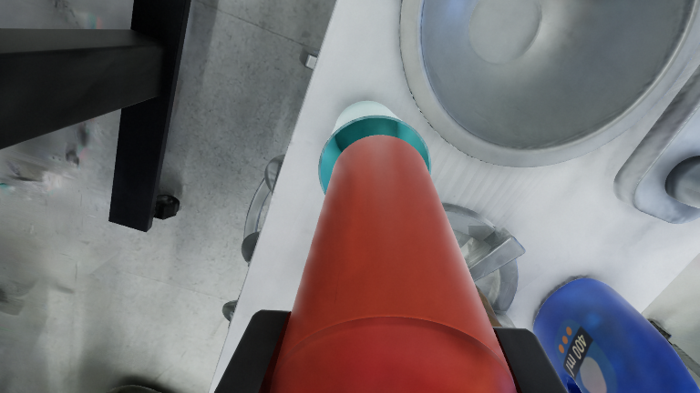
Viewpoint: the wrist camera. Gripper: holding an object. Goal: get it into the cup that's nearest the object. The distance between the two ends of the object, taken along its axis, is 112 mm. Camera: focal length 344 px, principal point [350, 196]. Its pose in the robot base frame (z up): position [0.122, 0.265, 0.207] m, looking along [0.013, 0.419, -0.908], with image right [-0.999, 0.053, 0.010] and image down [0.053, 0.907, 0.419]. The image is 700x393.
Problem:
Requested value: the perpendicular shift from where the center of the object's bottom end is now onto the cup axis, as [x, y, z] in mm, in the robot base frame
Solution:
[0.0, 6.2, 0.0]
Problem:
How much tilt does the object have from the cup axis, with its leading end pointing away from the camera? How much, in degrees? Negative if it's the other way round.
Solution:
0
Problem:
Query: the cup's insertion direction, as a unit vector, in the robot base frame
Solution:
[0.00, 0.00, -1.00]
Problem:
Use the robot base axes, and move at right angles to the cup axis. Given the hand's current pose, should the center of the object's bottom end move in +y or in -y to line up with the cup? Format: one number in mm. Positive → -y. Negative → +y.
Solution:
-6.2
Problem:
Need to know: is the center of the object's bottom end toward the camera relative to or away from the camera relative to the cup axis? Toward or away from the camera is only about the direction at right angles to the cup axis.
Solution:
Toward
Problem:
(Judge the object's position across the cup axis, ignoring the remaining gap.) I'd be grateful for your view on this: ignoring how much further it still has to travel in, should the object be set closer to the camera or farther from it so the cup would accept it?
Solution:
farther
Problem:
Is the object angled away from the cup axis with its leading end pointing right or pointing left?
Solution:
Right
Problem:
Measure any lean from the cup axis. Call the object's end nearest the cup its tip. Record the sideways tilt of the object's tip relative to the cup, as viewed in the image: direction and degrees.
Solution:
Right, 4°
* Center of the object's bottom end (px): [379, 179]
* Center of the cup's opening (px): [374, 172]
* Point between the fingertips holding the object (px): [387, 355]
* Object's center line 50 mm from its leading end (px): [383, 265]
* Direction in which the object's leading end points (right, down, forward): [0.06, -0.44, 0.90]
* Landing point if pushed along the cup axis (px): [374, 158]
